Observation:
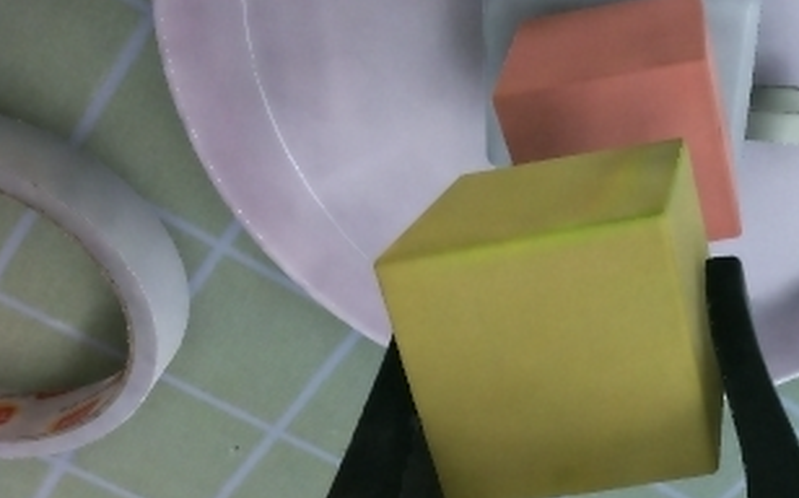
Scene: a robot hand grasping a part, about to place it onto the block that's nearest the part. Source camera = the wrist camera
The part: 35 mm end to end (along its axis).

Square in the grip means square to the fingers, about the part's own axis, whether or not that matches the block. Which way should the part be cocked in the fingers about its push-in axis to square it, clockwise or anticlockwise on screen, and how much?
clockwise, 3°
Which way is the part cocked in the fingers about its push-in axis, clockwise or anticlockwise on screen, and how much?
anticlockwise, 3°
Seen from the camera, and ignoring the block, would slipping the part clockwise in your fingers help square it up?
Yes
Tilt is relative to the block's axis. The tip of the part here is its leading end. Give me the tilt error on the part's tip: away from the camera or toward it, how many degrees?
Away from the camera, 12°
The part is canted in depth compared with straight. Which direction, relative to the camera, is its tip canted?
Away from the camera
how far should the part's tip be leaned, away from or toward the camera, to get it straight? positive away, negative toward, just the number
-12°
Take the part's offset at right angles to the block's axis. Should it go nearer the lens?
Yes
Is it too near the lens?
No
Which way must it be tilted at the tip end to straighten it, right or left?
left
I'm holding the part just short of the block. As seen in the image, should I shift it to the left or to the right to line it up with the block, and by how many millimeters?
To the right, 2 mm
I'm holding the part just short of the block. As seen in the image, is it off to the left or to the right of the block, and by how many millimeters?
To the left, 2 mm
